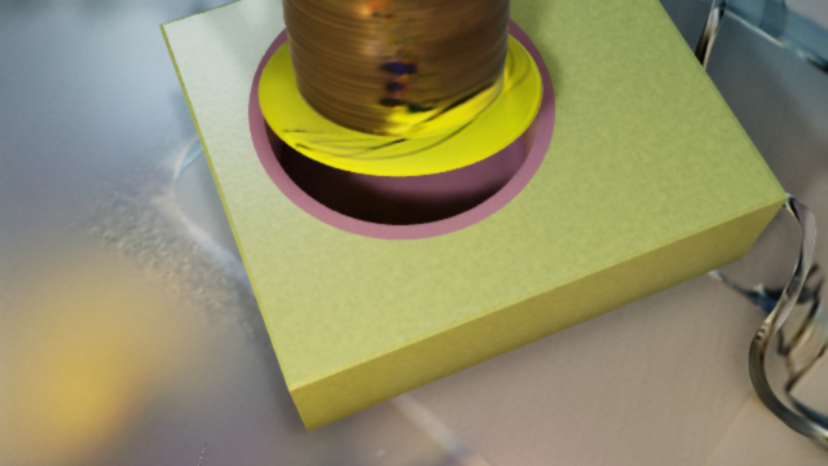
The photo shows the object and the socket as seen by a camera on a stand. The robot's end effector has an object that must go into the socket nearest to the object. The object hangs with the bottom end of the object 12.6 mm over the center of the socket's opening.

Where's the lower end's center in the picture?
[400, 84]
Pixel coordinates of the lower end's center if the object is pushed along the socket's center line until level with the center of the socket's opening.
[401, 111]
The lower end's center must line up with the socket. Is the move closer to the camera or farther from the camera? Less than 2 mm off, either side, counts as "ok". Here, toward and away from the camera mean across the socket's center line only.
Farther
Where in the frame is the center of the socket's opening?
[401, 101]
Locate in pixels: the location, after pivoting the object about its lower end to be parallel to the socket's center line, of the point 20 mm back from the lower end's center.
[399, 36]
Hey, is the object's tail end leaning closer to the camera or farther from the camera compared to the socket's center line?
Farther
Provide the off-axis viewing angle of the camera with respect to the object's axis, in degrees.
54.4 degrees
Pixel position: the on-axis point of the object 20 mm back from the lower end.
[399, 17]
